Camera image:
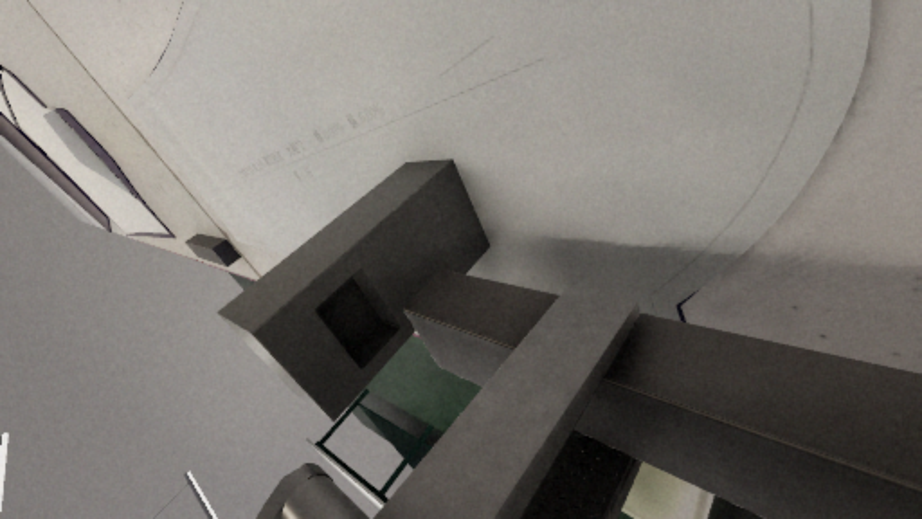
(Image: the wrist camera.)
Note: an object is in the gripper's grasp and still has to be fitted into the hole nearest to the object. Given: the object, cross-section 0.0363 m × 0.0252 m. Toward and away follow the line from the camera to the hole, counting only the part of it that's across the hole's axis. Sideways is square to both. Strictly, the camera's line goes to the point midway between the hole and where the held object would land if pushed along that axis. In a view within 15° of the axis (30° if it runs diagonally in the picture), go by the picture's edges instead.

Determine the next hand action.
Move the object 11 mm down in the image and 22 mm closer to the camera. Then slide it straight in.
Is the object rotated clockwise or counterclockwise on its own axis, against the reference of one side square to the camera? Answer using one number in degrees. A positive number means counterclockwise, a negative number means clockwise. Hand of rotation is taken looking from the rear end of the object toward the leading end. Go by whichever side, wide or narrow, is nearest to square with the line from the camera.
-31.9
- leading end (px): (439, 318)
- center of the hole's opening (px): (361, 319)
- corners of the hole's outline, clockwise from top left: (314, 310), (361, 267), (401, 327), (361, 370)
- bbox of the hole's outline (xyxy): [314, 267, 401, 370]
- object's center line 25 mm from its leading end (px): (482, 333)
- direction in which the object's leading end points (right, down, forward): [-0.70, -0.13, 0.71]
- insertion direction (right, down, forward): [-0.72, -0.11, 0.68]
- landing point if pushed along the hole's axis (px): (406, 308)
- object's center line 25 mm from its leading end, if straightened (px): (483, 332)
